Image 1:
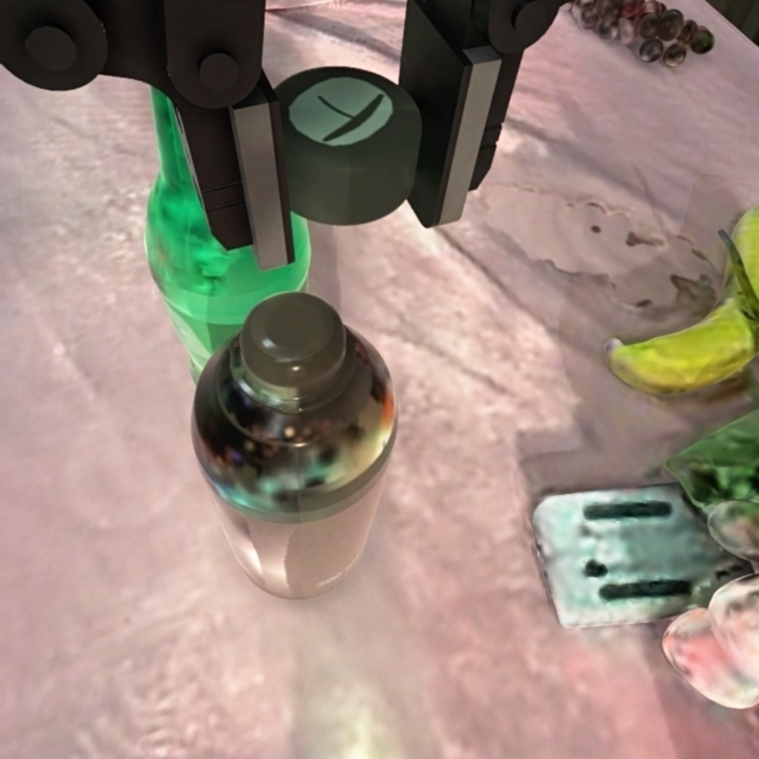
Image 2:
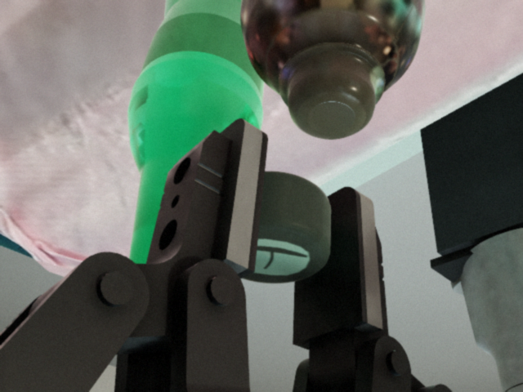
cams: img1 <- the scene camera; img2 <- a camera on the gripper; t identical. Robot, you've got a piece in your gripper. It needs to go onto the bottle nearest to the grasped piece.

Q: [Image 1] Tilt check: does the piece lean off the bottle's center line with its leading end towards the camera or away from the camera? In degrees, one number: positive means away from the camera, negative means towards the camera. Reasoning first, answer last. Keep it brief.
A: Leading end at (340, 177)
10 mm back along its center line: (340, 135)
If it were straight, that would be at (340, 134)
The difference has a component of 0.4 px towards the camera
At about 3.53 px/mm, that's 0.4 / 3.53 = 0.1 mm
Its back end leans asin(0.1 / 10) = 1° that way, so its leading end points away from the camera
Final answer: 1
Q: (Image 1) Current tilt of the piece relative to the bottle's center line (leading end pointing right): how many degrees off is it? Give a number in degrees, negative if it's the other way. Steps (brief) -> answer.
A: Leading end at (340, 177)
10 mm back along its center line: (340, 135)
If it were straight, that would be at (340, 134)
The difference has a component of 0.2 px left
At about 5.35 px/mm, that's 0.2 / 5.35 = 0.0 mm
Its back end leans asin(0.0 / 10) = 0° that way
Final answer: 0
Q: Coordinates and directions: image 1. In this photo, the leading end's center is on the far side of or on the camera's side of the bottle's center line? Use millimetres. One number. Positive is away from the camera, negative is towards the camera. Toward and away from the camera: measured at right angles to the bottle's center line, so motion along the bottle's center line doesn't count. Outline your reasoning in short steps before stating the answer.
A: Image 1: leading end at (340, 177), bottle at (292, 323)
Image 2: leading end at (273, 204), bottle at (331, 118)
Let g be the gap along the axis, d the offset away from image 1's camera, and s the offset to the right in image 1
s ≈ 11.5 mm
In image 1 it looks 28.4 mm out along the axis: 0.59 g + 0.81 d - 0.05 s = 28.4
In image 2 it looks -14.5 mm across the axis (right is positive): -0.9 d - 0.44 s = -14.5
Solving: g = 34.7 mm, d = 10.5 mm
Final answer: 10.5
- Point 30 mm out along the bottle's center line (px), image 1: (283, 234)
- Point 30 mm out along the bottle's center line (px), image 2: (331, 201)
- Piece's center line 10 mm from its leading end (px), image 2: (271, 239)
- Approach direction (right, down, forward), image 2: [0.08, -0.81, 0.59]
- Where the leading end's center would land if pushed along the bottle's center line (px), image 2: (280, 106)
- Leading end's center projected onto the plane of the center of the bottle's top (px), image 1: (338, 288)
